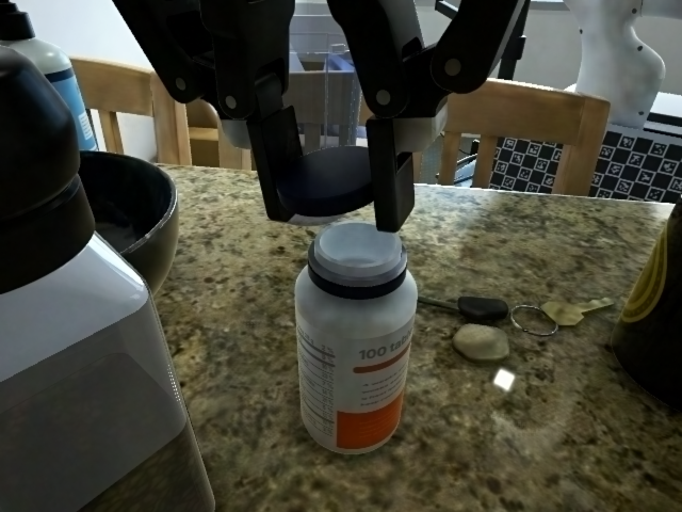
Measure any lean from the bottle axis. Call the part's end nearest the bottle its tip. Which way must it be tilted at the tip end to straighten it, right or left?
left
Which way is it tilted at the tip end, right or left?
right
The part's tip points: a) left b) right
b
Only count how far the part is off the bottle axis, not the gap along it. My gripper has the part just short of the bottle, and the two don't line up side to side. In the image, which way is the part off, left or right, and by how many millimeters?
Left, 9.2 mm
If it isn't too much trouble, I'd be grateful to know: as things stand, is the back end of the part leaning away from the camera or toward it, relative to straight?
Toward
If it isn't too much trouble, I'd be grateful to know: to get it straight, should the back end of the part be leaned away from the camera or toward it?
Away
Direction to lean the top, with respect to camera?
Away from the camera.
